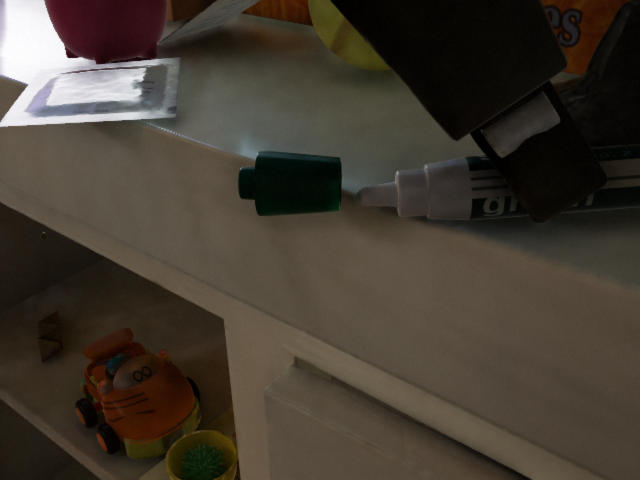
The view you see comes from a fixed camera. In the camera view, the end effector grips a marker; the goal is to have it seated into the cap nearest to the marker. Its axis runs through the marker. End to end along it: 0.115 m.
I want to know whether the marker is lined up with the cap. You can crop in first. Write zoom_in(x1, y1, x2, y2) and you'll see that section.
zoom_in(280, 90, 450, 260)
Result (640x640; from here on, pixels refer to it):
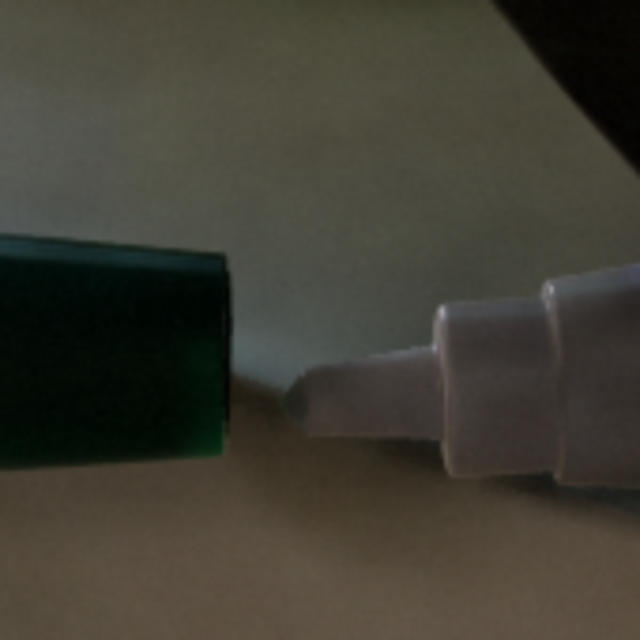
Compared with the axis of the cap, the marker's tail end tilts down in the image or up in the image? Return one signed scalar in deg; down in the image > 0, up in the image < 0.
-5
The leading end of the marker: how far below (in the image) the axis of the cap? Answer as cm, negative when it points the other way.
0.4
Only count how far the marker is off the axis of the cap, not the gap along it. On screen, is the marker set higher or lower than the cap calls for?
lower
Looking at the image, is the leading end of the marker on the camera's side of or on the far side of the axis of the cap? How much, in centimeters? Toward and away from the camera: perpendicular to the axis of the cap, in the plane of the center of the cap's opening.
Hard to tell from this view: probably between 1.2 cm to the camera's side and 1.3 cm to the far side. A closer look or another angle would help.
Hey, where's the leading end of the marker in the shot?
[279, 403]
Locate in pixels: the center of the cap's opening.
[227, 355]
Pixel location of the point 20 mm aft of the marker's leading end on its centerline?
[550, 383]
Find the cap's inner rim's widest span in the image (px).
176 px
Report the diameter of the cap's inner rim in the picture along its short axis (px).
9 px
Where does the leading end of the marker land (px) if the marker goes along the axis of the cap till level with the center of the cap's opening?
[226, 403]
